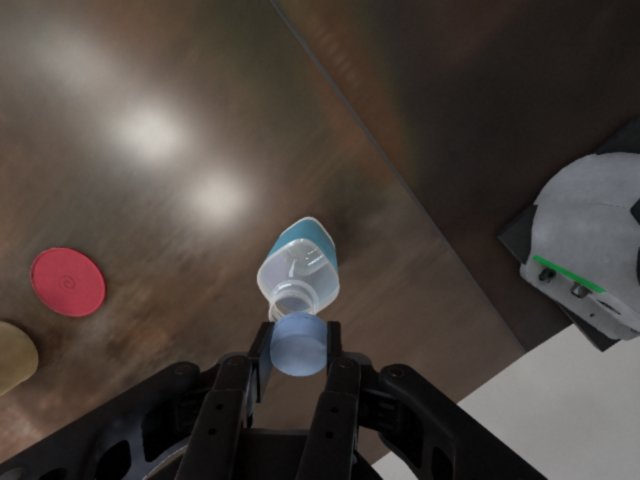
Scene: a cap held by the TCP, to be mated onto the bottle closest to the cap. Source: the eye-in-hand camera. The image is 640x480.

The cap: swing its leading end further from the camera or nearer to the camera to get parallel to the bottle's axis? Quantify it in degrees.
11° further

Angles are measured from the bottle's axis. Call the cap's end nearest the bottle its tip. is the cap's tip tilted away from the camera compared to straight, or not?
no

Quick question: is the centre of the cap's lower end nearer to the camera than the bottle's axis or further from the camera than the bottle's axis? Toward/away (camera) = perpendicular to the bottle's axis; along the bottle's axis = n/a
further

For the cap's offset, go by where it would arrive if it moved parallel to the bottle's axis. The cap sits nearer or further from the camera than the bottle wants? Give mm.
Further, 1 mm.

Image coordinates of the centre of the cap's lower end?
[301, 333]

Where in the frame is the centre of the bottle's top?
[291, 316]

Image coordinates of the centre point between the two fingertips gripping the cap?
[301, 338]

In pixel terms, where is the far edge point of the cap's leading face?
[297, 354]

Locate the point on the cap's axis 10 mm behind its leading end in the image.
[299, 347]

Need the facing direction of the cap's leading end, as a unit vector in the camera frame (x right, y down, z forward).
[0.02, -0.44, 0.90]

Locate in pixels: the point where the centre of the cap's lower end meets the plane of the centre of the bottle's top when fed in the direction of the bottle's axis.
[303, 320]
